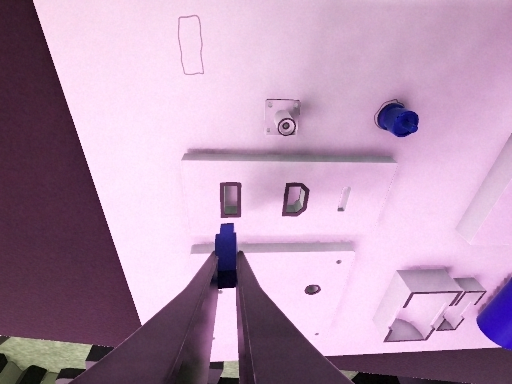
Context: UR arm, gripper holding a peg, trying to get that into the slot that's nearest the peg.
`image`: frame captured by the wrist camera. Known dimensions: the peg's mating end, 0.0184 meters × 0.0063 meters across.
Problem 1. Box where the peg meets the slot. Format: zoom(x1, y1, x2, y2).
zoom(140, 150, 310, 320)
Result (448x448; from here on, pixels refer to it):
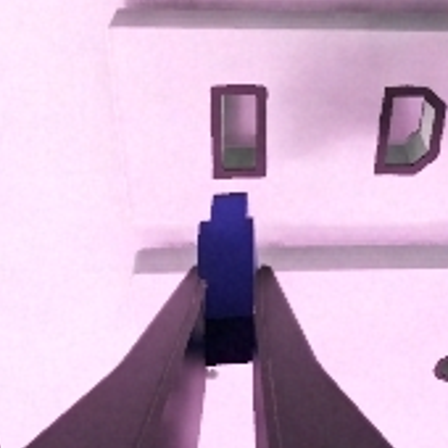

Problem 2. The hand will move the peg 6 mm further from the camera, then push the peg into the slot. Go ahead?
Not yet. That move goes the wrong way. Swing the peg's rear end 5 deg further from the camera, pivoting on its leading end. Turn it 5 deg clockwise, as seen from its rear end. Move the peg 6 mm nearer to the camera. Then push it straight in.

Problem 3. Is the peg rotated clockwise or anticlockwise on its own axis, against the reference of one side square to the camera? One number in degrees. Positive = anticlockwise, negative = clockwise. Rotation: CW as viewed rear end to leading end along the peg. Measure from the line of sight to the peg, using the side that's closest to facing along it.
8

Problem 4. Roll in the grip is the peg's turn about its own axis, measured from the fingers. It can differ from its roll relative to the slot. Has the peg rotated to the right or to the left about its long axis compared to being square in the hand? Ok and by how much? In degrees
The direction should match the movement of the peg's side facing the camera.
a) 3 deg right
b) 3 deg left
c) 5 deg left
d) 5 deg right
c

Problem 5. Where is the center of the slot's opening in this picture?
[239, 133]

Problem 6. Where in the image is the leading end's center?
[234, 233]

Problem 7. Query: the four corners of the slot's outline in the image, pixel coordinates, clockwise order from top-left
[220, 94], [256, 94], [256, 170], [222, 170]

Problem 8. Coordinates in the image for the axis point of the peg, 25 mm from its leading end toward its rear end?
[228, 333]

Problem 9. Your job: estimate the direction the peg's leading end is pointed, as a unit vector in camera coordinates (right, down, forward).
[-0.06, -0.45, 0.89]

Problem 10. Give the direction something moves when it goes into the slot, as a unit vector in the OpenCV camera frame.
[-0.07, -0.53, 0.85]

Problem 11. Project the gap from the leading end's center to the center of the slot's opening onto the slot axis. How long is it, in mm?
25 mm

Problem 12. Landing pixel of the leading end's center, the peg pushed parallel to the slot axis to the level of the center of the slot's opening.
[237, 156]
